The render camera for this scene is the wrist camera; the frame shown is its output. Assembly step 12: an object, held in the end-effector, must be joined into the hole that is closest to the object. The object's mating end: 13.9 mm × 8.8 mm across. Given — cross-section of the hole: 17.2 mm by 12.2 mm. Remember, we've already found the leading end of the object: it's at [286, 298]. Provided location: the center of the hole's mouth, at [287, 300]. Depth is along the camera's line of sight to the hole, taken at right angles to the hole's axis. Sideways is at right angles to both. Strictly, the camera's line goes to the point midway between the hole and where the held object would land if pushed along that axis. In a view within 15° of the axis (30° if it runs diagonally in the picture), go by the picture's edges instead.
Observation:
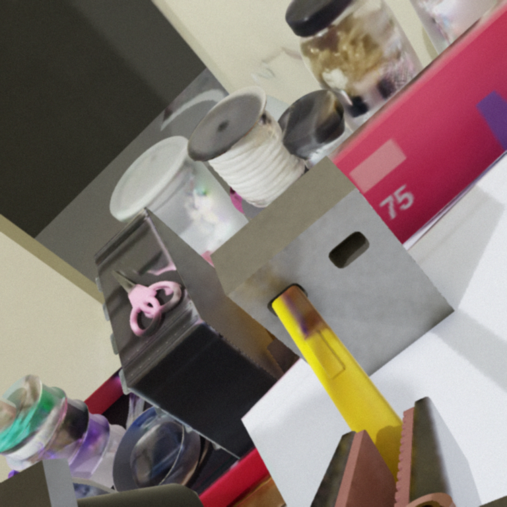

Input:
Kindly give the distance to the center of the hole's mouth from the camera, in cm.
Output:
25.0 cm
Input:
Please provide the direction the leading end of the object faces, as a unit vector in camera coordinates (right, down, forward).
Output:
[-0.28, -0.39, 0.88]
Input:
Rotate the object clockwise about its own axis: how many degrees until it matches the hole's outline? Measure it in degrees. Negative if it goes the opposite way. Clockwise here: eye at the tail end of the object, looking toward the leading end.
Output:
-3
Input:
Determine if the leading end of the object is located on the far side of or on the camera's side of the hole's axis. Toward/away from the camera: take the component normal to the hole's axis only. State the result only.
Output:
camera's side
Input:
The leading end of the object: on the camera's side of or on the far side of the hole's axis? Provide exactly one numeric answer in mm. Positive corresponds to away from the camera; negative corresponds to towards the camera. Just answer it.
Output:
-3.8
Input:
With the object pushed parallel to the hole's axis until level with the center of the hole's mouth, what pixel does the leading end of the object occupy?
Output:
[284, 294]
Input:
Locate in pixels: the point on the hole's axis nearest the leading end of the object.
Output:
[289, 304]
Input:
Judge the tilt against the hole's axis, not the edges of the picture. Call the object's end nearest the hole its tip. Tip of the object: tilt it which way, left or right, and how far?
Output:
4° to the right
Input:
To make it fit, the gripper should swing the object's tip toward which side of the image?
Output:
Right
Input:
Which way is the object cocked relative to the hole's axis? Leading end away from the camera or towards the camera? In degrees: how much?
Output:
7° away
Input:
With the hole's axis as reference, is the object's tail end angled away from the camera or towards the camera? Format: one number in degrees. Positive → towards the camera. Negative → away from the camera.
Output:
7
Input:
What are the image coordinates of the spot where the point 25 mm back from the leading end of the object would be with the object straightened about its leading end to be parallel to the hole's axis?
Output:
[307, 336]
